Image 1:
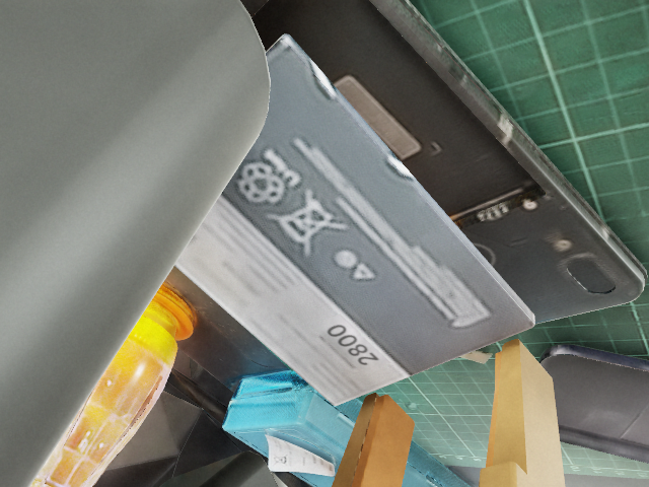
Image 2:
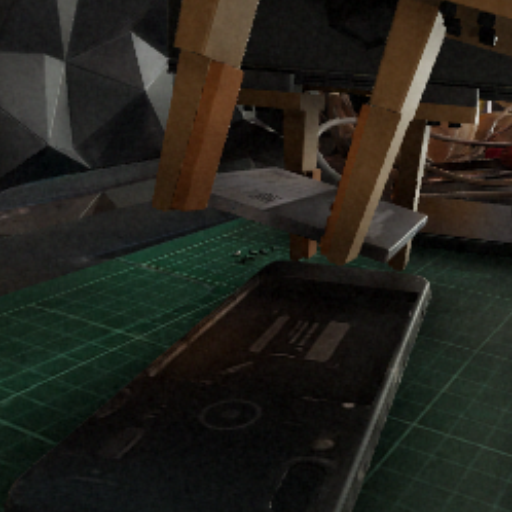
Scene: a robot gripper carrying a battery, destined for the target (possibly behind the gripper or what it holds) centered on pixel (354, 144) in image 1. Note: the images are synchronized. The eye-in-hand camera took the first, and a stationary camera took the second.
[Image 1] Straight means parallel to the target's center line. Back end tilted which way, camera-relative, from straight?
Toward the camera.

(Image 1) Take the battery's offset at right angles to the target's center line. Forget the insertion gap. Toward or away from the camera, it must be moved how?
Away from the camera

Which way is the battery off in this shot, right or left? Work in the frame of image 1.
It's off to the right.
